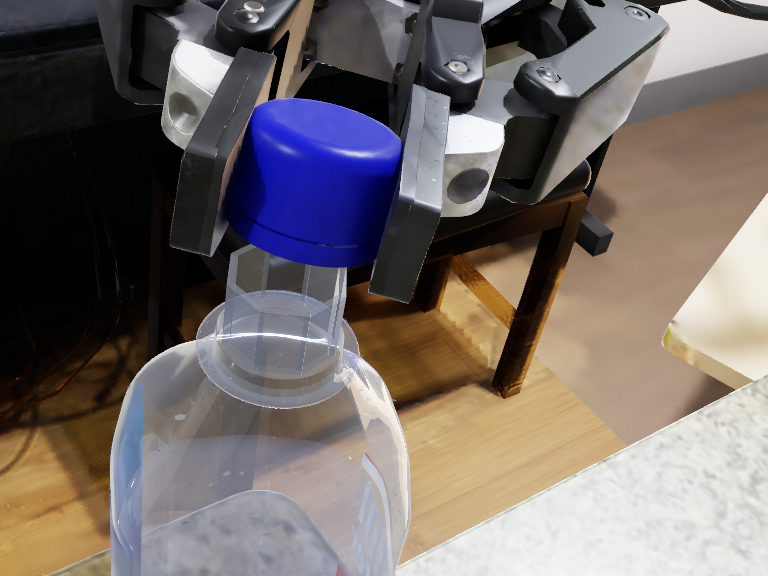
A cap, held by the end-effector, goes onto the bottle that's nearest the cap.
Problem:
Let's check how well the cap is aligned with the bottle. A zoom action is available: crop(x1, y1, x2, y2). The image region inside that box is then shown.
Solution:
crop(190, 90, 510, 410)
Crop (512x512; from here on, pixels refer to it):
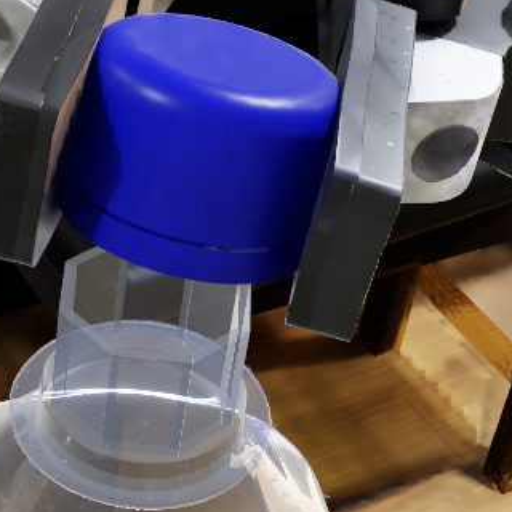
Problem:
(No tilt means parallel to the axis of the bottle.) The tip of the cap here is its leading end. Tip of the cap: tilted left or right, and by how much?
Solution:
Left by 5°
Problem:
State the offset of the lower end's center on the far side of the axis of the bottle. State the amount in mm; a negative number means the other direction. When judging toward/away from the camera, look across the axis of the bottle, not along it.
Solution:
-0.5
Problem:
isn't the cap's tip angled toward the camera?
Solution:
yes
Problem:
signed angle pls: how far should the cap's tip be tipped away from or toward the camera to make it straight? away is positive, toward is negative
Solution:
+14°
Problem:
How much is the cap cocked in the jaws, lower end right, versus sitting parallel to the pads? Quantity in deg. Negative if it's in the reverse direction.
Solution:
-1
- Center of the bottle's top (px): (157, 295)
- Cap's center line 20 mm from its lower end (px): (225, 58)
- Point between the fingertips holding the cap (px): (178, 234)
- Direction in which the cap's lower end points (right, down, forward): [-0.26, 0.86, 0.43]
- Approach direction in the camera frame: [-0.16, 0.75, 0.64]
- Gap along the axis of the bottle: 11.6 mm
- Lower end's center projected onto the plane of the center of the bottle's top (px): (172, 300)
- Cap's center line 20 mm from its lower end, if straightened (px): (205, 74)
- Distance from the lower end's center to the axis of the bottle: 1.9 mm
